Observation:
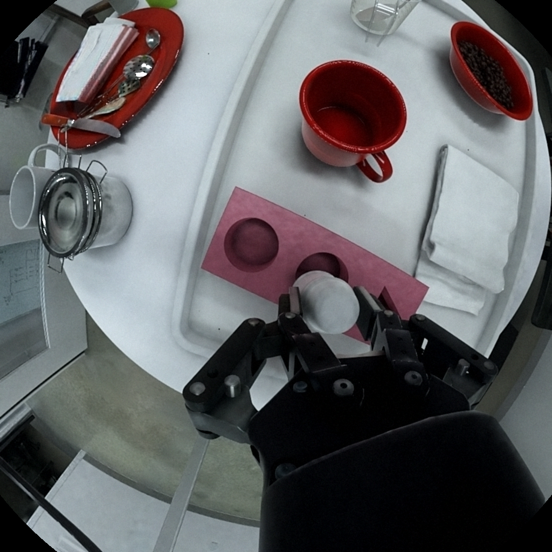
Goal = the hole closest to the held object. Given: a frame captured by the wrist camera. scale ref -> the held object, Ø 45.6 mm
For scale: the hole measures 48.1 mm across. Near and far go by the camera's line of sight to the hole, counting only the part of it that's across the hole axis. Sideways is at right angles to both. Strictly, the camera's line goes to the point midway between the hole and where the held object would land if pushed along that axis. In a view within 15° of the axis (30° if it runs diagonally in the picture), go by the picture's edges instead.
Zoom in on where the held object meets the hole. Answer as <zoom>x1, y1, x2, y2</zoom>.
<zoom>220, 230, 400, 410</zoom>
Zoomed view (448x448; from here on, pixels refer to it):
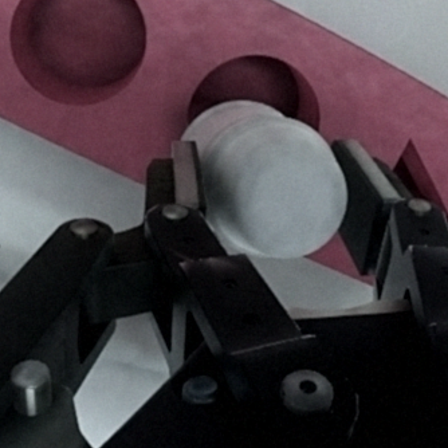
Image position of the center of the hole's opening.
x=254, y=122
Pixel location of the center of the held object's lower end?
x=240, y=167
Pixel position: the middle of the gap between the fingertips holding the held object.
x=262, y=171
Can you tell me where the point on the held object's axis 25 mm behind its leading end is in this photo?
x=253, y=176
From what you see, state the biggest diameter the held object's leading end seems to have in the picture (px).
133 px
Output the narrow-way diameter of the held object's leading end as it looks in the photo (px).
129 px
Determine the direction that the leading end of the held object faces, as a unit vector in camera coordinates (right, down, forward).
[0.00, -0.02, 1.00]
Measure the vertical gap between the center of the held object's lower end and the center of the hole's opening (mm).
10.9 mm
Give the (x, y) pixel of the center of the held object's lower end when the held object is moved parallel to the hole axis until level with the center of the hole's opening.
x=237, y=158
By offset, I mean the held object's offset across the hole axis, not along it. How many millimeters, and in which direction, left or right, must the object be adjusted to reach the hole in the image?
10.9 mm, right
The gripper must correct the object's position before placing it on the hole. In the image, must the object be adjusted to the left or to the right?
To the right
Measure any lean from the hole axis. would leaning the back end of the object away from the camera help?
yes
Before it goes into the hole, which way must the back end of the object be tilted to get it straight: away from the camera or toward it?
The back end must be tilted 10° away from the camera.
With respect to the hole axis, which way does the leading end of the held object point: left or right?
left
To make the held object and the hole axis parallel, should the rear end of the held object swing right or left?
left
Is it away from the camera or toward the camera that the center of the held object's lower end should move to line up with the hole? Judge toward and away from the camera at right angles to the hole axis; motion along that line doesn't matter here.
toward
